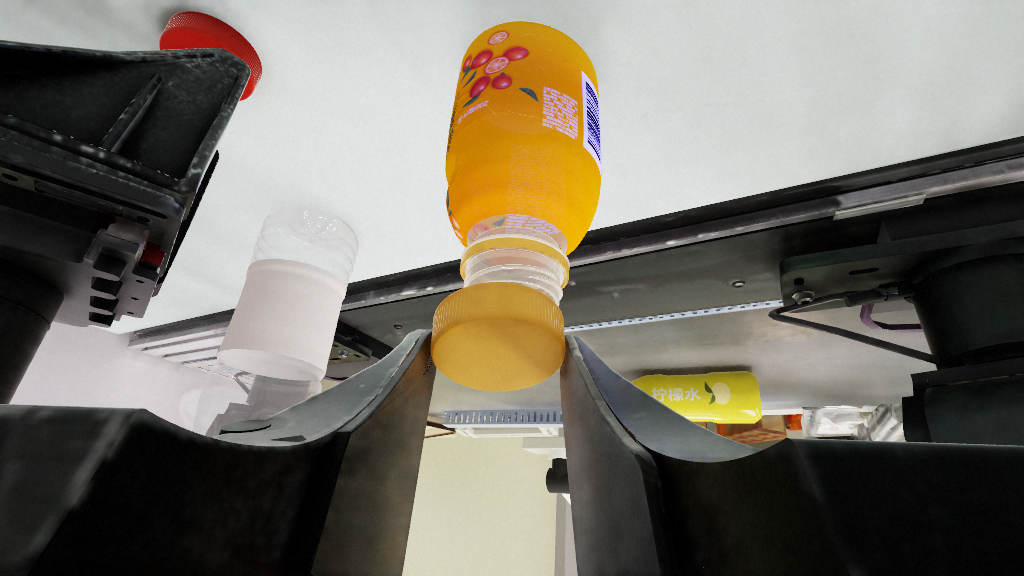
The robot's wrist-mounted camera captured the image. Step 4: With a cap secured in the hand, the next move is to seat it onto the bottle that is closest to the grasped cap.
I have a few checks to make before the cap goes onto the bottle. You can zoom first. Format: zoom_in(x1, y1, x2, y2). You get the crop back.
zoom_in(390, 160, 630, 400)
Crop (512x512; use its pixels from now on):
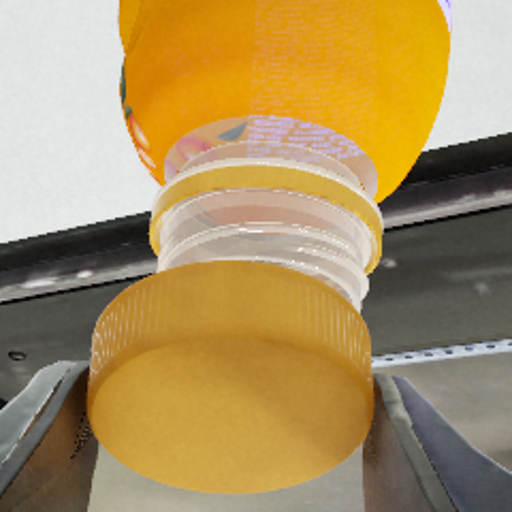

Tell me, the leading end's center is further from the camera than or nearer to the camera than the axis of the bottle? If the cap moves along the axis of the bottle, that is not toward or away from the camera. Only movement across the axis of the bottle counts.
nearer

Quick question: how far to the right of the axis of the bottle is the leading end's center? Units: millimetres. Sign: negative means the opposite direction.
-4

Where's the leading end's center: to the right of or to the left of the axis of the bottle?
left

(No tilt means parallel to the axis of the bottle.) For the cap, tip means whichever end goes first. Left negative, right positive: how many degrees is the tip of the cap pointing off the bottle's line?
-4°

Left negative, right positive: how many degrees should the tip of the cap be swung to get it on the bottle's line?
4°

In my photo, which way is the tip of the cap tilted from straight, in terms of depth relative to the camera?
Away from the camera

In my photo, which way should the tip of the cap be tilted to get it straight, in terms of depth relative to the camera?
Toward the camera
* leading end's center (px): [231, 354]
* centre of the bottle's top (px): [260, 305]
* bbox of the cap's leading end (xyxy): [92, 260, 370, 431]
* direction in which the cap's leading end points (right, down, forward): [-0.01, -0.74, 0.68]
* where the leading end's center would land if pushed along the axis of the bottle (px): [241, 254]
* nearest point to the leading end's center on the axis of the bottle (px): [252, 397]
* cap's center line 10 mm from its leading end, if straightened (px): [225, 420]
